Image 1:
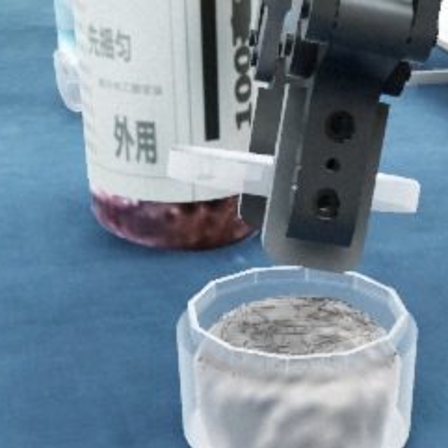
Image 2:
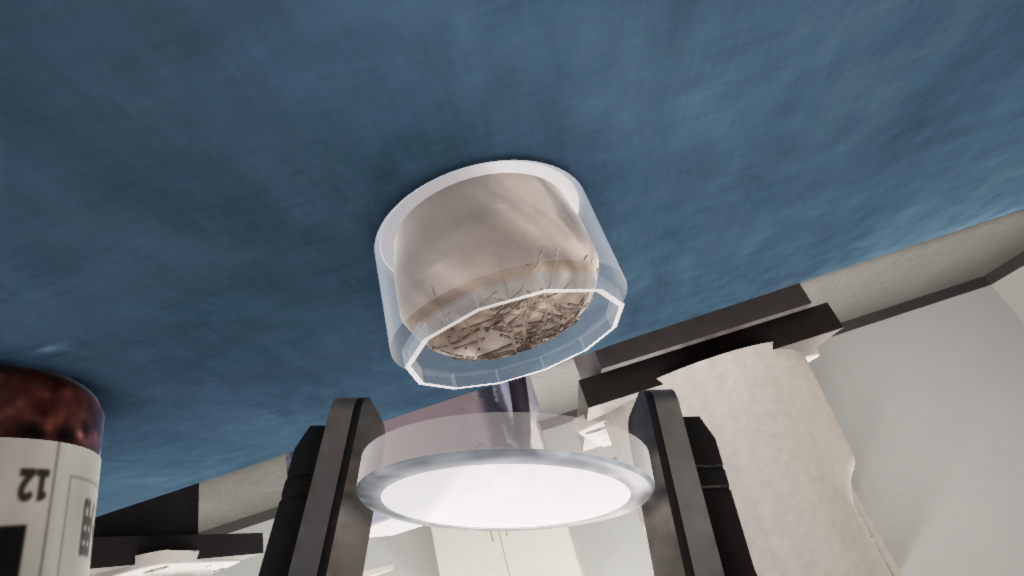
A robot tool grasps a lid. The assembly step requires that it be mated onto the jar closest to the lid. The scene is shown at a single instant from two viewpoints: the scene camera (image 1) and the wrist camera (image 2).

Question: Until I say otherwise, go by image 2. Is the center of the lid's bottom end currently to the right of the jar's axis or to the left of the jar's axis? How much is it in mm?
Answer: left, 10 mm
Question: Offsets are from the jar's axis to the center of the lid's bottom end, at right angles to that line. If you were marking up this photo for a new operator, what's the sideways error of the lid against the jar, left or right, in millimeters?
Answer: Left, 10 mm
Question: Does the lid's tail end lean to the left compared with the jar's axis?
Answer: yes
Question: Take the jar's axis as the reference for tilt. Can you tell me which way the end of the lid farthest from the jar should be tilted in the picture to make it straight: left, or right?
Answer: Right
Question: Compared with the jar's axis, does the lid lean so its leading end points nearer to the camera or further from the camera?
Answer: further
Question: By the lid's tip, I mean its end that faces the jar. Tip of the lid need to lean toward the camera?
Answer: Yes
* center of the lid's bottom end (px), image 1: (292, 192)
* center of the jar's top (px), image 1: (297, 308)
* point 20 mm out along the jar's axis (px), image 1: (298, 233)
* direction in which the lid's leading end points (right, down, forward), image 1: [-0.15, 0.96, 0.23]
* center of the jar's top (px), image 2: (518, 345)
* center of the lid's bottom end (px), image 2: (505, 467)
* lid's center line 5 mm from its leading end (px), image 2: (506, 491)
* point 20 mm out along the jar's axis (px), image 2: (542, 424)
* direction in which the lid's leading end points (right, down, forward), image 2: [-0.01, -0.80, 0.60]
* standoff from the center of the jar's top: 27 mm
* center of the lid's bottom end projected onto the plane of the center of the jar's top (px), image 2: (476, 356)
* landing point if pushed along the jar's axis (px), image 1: (292, 291)
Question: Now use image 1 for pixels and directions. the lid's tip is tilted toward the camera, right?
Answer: yes
